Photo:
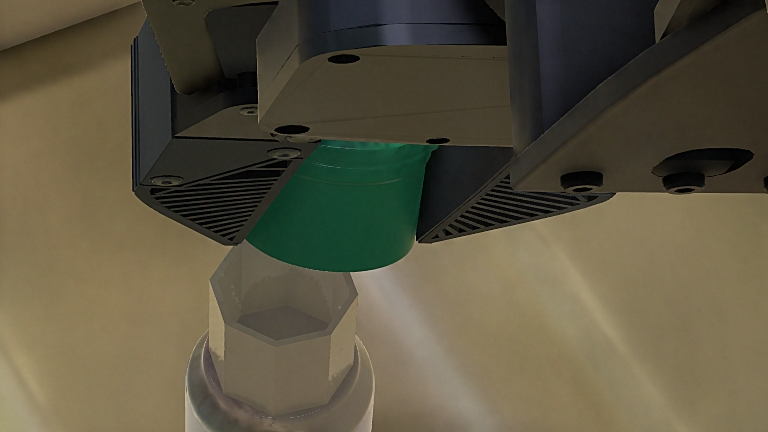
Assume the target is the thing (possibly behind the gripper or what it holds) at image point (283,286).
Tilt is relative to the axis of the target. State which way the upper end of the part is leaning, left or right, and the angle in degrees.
Right, 4 degrees
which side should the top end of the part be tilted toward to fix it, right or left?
left
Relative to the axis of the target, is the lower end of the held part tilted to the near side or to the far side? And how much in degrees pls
Near side, 24°
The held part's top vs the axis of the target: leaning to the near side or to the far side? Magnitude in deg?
Far side, 24°
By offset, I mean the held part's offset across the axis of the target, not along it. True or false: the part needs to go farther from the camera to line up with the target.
False
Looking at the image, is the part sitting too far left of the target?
No
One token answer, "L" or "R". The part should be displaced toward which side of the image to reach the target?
L
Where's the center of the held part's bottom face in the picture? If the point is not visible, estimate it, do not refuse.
[325, 229]
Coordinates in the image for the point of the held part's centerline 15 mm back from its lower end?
[334, 157]
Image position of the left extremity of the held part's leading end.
[235, 219]
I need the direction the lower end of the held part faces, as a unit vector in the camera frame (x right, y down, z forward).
[-0.13, 0.88, 0.46]
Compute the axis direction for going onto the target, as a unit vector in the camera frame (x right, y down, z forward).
[-0.05, 0.62, 0.78]
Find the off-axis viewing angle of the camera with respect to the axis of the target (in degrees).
37°
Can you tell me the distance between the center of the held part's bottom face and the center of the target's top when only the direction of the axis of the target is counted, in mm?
15.4 mm
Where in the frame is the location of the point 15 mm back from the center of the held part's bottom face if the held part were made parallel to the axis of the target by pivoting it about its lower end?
[327, 178]
